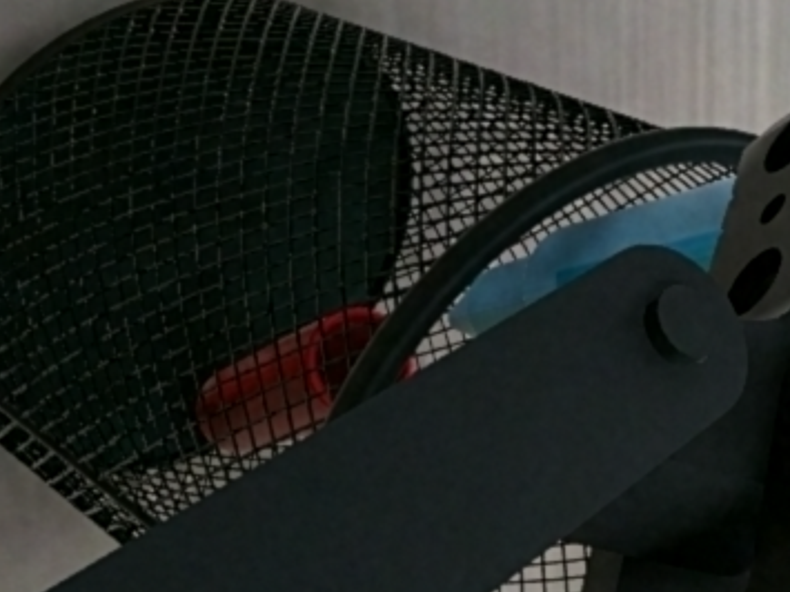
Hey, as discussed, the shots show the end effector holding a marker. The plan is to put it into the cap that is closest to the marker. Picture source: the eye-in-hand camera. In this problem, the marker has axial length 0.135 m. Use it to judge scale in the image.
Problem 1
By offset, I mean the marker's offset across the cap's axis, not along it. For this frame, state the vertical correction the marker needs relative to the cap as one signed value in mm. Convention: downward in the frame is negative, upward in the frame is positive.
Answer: -0.8 mm
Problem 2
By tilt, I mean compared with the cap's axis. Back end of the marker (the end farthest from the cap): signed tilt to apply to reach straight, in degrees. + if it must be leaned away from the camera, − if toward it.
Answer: 5.6°
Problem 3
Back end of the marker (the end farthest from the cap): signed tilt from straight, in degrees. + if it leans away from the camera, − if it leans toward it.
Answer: -5.6°
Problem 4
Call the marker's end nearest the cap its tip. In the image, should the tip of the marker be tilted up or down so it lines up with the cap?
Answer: down
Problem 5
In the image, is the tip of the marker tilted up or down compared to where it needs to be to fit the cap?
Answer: up
